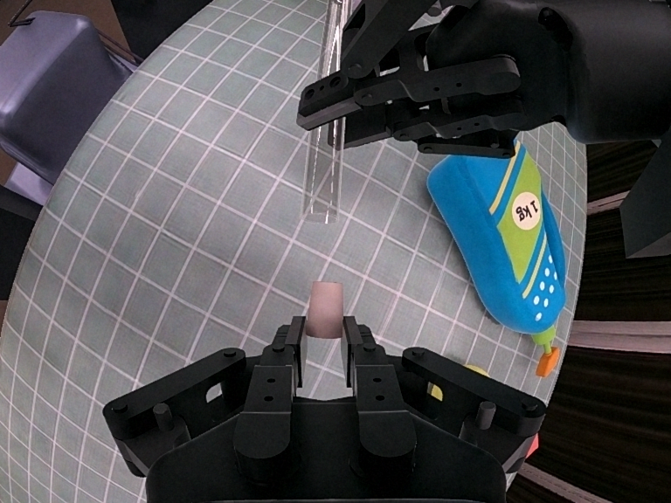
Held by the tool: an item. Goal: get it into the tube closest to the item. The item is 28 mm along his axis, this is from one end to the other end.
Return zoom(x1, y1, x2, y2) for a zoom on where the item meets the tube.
zoom(210, 180, 400, 370)
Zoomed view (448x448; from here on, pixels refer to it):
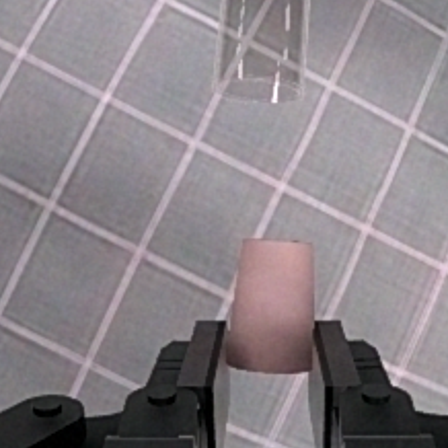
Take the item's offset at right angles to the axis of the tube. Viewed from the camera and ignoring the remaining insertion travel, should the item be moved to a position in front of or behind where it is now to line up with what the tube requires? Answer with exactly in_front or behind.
in_front
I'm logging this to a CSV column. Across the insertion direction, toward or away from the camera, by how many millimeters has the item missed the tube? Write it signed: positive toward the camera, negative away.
-11.4
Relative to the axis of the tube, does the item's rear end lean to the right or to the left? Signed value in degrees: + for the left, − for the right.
0
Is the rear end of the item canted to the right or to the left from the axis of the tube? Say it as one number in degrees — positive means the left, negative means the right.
0
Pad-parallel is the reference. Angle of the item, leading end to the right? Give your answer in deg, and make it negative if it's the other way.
4
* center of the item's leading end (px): [277, 240]
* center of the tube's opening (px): [258, 93]
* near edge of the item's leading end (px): [278, 240]
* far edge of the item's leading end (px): [277, 241]
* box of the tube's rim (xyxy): [217, 82, 298, 104]
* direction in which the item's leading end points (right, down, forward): [0.06, -0.99, 0.12]
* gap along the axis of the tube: 29.2 mm
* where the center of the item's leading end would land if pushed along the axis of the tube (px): [286, 109]
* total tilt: 2°
